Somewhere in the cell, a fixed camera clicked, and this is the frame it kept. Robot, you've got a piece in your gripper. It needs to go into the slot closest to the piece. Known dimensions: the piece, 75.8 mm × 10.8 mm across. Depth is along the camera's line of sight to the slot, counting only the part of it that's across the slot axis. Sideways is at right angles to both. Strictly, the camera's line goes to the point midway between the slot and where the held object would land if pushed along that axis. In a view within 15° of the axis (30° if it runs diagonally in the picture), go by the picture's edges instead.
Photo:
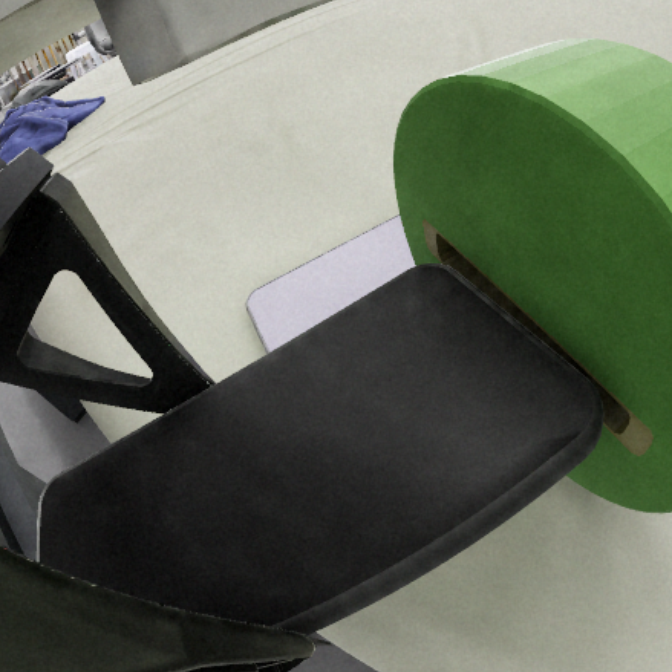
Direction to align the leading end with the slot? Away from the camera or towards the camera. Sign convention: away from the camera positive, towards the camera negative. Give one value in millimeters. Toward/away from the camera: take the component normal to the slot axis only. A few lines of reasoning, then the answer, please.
Leading end at (516, 326), slot at (519, 323)
Gap along the axis ≈ 1.2 mm
Pushed straight in, it lands at (519, 323)
Its miss has a component of 0.3 px towards the camera
Scale that way ≈ 1.6 px/mm
Offset = 0.3 / 1.6 = 0.2 mm
Answer: 0.2
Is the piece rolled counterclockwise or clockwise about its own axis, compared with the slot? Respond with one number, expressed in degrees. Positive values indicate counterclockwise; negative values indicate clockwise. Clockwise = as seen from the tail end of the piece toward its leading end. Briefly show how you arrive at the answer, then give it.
Across its leading end, its midline runs from (449, 270) to (605, 401)
Matched to the slot, that would run from (446, 258) to (603, 412)
So it's rolled about 9° counterclockwise
Answer: 9
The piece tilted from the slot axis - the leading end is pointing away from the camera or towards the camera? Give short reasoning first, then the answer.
If it were straight, the piece would be seen about 66° from end-on
It's seen about 70° from end-on
Its tail end leans 70 - 66 = 4° away from the camera, so its leading end points towards the camera
Answer: towards
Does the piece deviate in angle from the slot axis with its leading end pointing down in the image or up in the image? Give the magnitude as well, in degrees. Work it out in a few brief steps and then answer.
Leading end at (516, 326)
50 mm back along its center line: (348, 437)
If it were straight, that would be at (343, 431)
The difference has a component of 7.1 px down in the image
At about 4.23 px/mm, that's 7.1 / 4.23 = 1.7 mm
Its tail end leans asin(1.7 / 50) = 2° that way, so its leading end points up in the image
Answer: up, 2 degrees
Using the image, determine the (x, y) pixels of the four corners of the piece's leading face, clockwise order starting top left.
(445, 258), (606, 388), (604, 413), (453, 282)
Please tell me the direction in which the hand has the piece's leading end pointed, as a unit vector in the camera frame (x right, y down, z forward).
[0.84, -0.49, 0.23]
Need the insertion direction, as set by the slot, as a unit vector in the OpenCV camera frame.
[0.85, -0.44, 0.28]
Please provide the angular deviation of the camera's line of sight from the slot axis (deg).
66 degrees
